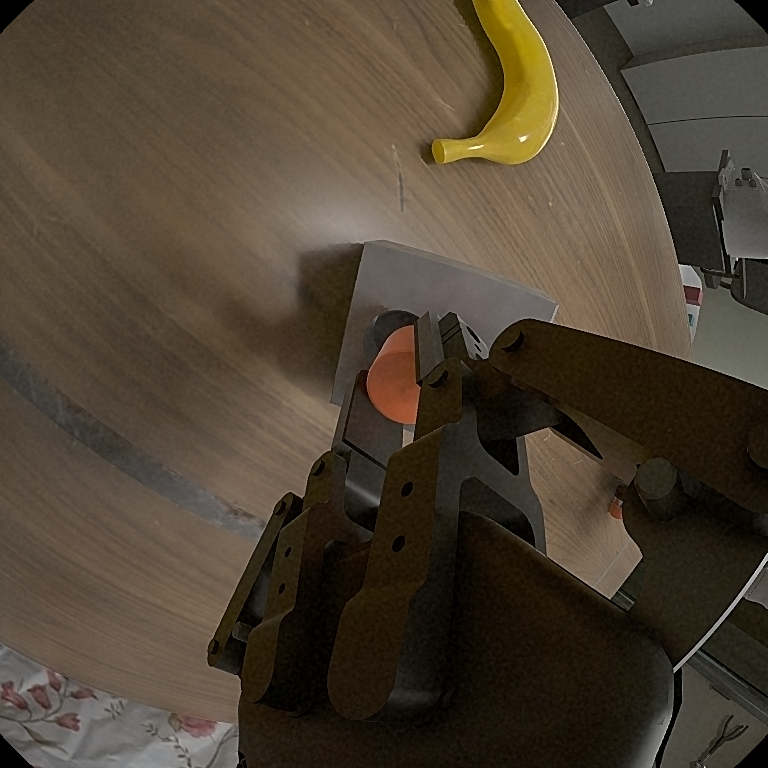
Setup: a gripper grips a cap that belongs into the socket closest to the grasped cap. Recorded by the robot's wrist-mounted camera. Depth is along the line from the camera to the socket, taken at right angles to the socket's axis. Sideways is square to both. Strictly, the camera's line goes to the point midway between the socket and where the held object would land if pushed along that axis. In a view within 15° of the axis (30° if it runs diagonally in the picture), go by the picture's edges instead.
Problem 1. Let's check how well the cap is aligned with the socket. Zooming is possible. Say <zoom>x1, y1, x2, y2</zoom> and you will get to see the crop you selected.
<zoom>330, 220, 530, 420</zoom>
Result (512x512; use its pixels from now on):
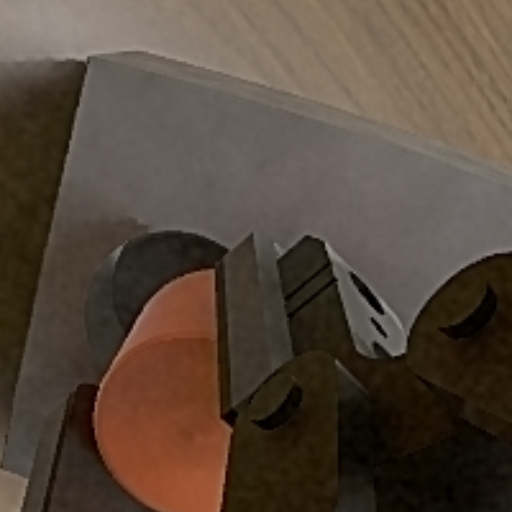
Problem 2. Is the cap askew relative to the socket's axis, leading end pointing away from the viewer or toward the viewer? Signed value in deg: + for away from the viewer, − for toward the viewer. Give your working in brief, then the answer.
If it were straight, the cap would be seen about 22° from end-on
It's seen about 24° from end-on
Its rear end leans 24 - 22 = 2° away from the viewer, so its leading end points toward the viewer
Answer: -2
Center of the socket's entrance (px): [175, 324]
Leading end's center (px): [223, 357]
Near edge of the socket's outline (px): [220, 244]
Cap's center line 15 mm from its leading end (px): [207, 401]
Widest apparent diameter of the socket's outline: 190 px
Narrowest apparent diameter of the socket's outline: 175 px
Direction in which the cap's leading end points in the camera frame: [0.22, -0.44, 0.87]
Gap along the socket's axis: 2.9 mm
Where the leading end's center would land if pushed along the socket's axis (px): [226, 351]
